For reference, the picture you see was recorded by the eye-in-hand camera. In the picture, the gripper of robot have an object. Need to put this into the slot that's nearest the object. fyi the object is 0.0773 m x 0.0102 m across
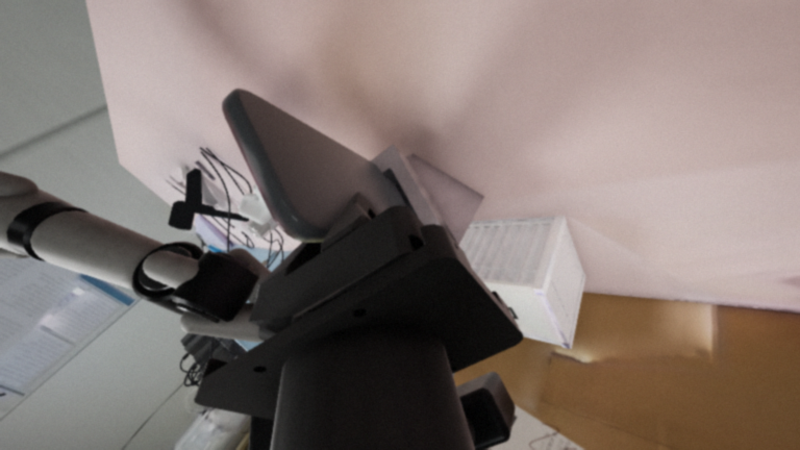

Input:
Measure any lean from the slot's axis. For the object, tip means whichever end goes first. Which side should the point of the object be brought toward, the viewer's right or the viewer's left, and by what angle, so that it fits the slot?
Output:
The viewer's right, 4°
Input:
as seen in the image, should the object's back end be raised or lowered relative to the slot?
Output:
it should be raised.
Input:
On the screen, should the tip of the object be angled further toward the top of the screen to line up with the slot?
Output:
No
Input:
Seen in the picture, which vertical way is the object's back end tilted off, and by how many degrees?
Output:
Down, 10°
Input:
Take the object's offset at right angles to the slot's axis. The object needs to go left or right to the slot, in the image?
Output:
Right
